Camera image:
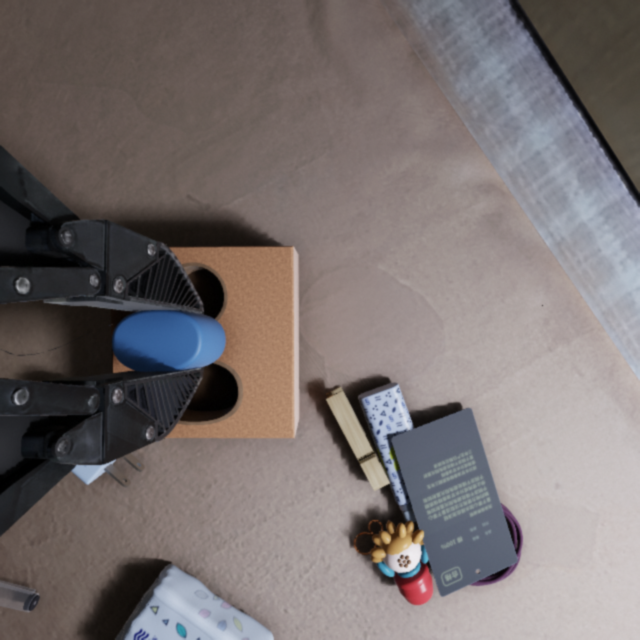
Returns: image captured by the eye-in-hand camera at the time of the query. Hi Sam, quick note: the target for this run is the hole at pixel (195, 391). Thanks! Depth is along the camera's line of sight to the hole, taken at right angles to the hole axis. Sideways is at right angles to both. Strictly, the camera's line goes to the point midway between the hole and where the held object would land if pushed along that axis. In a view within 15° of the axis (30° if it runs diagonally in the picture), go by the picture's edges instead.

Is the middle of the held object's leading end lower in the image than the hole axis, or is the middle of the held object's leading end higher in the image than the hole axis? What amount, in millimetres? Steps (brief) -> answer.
Leading end at [184, 340], hole at [195, 391]
Gap along the axis ≈ 4.8 mm
Pushed straight in, it lands at [188, 339]
Its miss has a component of 49.9 px toward the top of the picture
Scale that way ≈ 1.94 px/mm
Offset = 49.9 / 1.94 = 25.7 mm
Answer: Higher, 25.7 mm
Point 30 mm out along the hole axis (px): [173, 406]
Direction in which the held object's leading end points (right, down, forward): [0.04, 0.05, 1.00]
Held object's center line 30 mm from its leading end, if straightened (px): [160, 347]
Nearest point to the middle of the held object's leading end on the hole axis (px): [192, 393]
